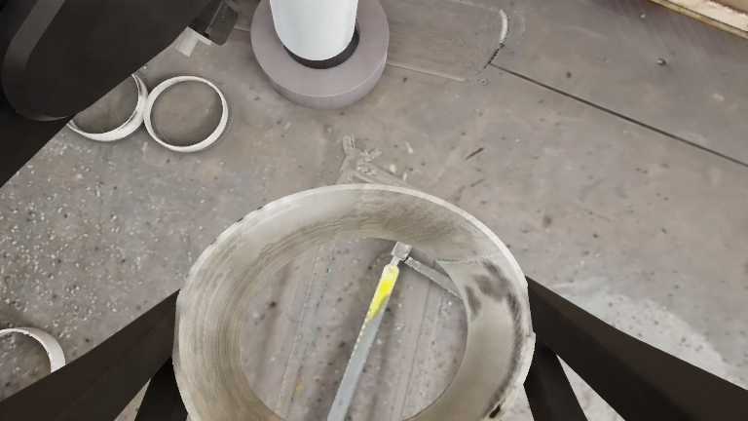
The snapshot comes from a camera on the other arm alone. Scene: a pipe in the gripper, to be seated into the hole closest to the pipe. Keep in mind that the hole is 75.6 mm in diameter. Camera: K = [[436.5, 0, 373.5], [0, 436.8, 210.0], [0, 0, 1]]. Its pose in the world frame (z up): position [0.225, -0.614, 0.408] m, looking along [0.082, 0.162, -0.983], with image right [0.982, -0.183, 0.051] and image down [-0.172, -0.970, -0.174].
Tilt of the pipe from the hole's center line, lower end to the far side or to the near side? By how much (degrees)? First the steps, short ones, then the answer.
Lower end at (314, 22)
20 mm back along its center line: (314, 9)
If it were straight, that would be at (312, 8)
The difference has a component of 1.1 px to the near side
At about 1.03 px/mm, that's 1.1 / 1.03 = 1.1 mm
Its back end leans asin(1.1 / 20) = 3° that way, so its lower end points to the far side
So: Far side, 3°
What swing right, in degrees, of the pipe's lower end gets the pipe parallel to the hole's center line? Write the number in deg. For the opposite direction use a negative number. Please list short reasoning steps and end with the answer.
Lower end at (314, 22)
20 mm back along its center line: (314, 9)
If it were straight, that would be at (312, 8)
The difference has a component of 1.4 px right
At about 1.14 px/mm, that's 1.4 / 1.14 = 1.2 mm
Its back end leans asin(1.2 / 20) = 3° that way, so its lower end points left
So: 3
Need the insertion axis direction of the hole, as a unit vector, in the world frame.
[0.00, 0.00, -1.00]
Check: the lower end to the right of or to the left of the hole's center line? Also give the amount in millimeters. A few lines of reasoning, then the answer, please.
Lower end at (314, 22), hole at (320, 32)
Gap along the axis ≈ 7.9 mm
Pushed straight in, it lands at (315, 27)
Its miss has a component of 4.3 px left
Scale that way ≈ 1.06 px/mm
Offset = 4.3 / 1.06 = 4.1 mm
So: Left, 4.1 mm
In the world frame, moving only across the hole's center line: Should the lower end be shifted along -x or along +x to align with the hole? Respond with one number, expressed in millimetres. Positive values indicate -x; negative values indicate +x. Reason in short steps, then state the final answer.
Move right ≈ 4.0 mm, along [1.00, -0.05, 0.00]
Move to the far side ≈ -5.2 mm, along [0.05, 1.00, 0.00]
x: 4.0 × 1.0 + -5.2 × 0.05 = 3.7 mm
So: -3.7
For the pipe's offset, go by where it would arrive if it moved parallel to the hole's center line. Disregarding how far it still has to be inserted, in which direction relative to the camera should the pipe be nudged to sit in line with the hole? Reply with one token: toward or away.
toward
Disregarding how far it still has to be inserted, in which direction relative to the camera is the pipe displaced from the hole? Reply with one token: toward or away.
away
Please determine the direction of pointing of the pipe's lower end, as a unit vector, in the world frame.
[-0.06, 0.06, -1.00]
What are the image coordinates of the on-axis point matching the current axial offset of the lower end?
(319, 27)
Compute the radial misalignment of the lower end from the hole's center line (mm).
6.6 mm
